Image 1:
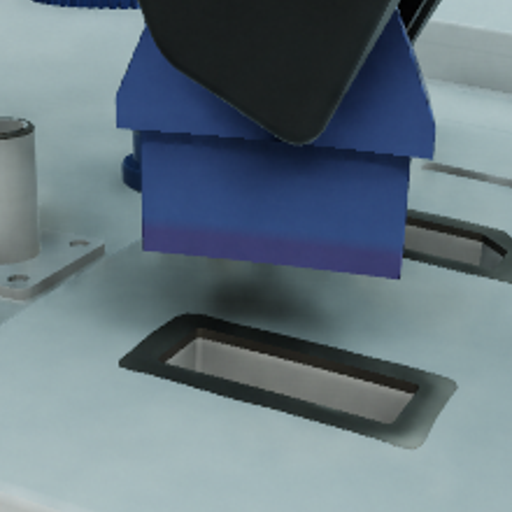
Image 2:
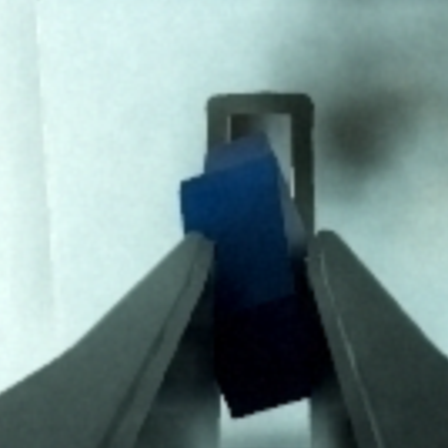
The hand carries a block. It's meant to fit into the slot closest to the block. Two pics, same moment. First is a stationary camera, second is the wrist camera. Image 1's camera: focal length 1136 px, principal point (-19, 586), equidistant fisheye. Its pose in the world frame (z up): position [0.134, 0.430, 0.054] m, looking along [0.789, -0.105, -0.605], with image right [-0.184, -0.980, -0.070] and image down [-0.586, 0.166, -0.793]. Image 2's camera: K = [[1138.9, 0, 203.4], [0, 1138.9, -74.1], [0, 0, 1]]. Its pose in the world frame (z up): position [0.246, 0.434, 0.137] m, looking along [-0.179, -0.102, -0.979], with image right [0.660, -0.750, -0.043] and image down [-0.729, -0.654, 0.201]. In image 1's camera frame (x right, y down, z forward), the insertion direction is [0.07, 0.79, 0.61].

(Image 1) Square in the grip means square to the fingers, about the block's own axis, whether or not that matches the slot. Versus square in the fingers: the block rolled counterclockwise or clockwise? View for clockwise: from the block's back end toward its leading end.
counterclockwise
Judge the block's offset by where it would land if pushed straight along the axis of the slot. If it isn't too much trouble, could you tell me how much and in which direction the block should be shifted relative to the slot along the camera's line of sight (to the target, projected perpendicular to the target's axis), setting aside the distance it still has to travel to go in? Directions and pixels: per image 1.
1.1 mm toward the camera
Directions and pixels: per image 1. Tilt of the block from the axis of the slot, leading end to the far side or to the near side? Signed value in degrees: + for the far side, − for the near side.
1
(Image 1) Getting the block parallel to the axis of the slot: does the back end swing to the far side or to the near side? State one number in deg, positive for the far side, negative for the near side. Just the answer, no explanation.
1
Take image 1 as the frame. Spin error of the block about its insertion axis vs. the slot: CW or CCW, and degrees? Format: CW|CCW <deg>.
CCW 19
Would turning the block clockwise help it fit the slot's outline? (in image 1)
Yes.
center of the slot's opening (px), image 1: (287, 371)
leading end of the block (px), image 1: (274, 248)
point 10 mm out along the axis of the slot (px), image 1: (295, 249)
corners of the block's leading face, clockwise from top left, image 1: (156, 222), (398, 246), (400, 280), (141, 253)
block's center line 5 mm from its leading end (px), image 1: (277, 184)
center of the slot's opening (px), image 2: (260, 193)
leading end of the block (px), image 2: (265, 215)
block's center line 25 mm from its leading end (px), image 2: (264, 353)
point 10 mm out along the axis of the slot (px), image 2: (261, 234)
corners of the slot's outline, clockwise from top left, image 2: (226, 114), (292, 113), (294, 271), (230, 271)
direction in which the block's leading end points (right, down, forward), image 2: [0.06, -0.22, 0.97]
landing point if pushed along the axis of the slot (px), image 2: (264, 178)
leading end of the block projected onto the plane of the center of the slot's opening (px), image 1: (268, 363)
